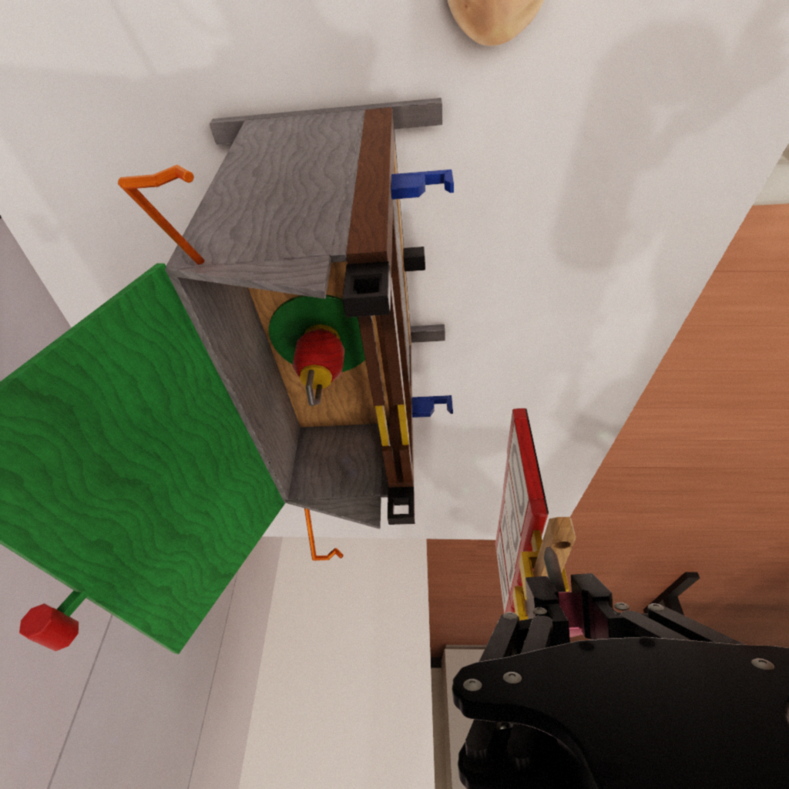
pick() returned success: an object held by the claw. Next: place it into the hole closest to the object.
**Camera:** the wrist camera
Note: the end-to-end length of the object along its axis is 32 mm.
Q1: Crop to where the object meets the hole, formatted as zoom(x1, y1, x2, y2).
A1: zoom(490, 520, 600, 630)
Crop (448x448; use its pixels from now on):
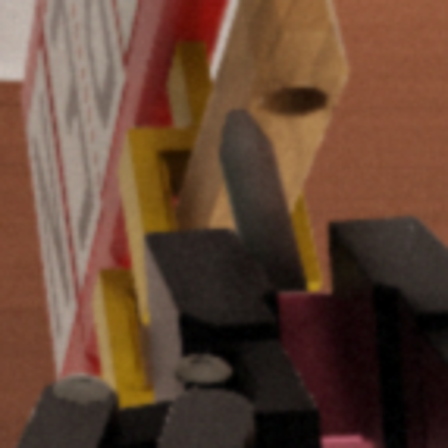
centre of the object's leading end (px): (236, 111)
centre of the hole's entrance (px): (293, 101)
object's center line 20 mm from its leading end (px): (286, 321)
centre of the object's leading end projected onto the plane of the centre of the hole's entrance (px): (232, 89)
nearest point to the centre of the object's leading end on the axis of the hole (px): (298, 123)

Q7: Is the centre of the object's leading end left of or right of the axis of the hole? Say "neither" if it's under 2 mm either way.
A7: left

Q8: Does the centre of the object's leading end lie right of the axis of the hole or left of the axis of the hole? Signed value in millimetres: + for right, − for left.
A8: -5.6

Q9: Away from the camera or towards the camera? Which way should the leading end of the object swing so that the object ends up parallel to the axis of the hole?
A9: away

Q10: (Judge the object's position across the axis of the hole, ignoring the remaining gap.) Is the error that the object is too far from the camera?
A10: No
